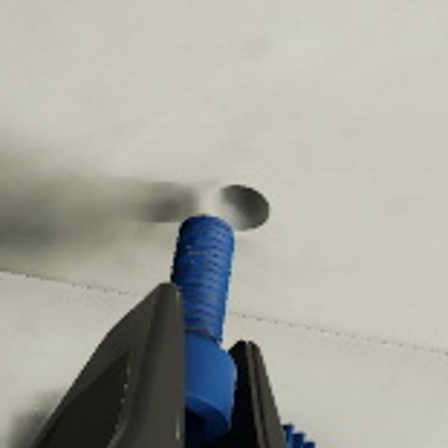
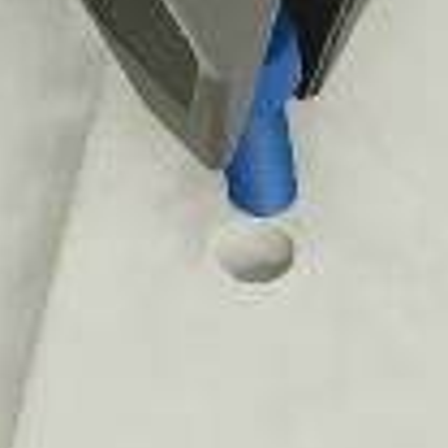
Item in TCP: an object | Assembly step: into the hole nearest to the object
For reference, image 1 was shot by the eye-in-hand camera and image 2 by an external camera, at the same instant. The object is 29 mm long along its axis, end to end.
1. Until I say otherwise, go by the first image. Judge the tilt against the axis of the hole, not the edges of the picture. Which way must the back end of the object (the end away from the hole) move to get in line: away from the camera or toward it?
Toward it
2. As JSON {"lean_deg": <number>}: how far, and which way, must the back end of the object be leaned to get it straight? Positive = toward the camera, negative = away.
{"lean_deg": 6}
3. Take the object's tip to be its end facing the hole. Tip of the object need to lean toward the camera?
No
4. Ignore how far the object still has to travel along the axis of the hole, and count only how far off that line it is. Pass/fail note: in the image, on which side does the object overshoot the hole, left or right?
Left
